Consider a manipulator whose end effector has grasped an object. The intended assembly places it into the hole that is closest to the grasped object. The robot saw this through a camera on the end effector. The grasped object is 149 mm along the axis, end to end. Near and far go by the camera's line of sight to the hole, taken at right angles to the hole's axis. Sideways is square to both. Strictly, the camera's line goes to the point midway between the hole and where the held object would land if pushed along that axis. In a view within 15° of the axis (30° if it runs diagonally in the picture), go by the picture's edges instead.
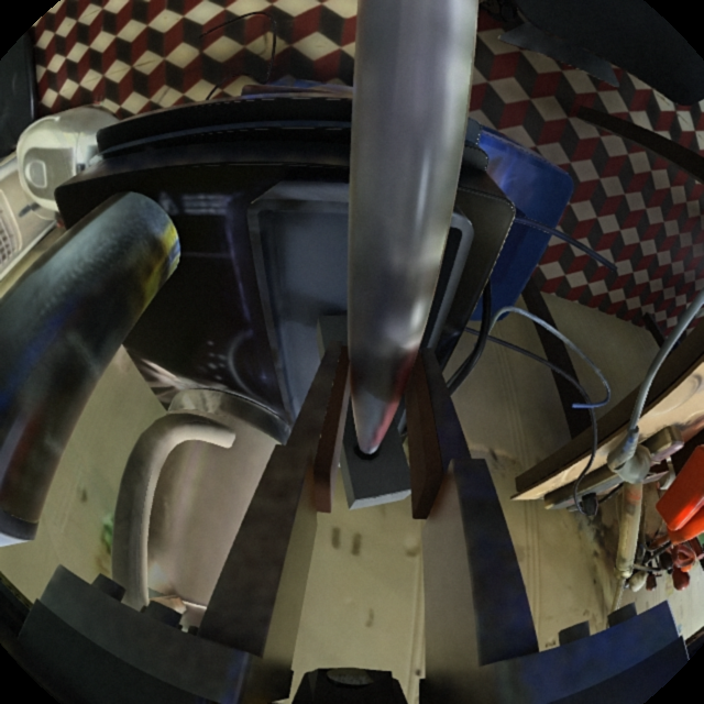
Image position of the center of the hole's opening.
[367, 446]
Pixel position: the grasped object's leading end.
[368, 444]
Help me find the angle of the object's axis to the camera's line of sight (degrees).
27
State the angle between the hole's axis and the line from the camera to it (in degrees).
25
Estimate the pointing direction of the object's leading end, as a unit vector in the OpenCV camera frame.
[-0.03, 0.69, 0.73]
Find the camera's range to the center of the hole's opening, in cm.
13.1 cm
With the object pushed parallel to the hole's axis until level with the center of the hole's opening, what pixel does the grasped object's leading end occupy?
[367, 447]
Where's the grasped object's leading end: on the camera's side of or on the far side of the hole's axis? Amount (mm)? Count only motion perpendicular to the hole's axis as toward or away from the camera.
1 mm to the camera's side
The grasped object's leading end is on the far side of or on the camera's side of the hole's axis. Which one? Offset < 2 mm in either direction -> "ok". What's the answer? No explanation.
ok
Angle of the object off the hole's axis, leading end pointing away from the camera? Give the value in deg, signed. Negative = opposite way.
0
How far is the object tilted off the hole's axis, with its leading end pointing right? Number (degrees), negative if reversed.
7
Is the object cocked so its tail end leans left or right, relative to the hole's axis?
Left
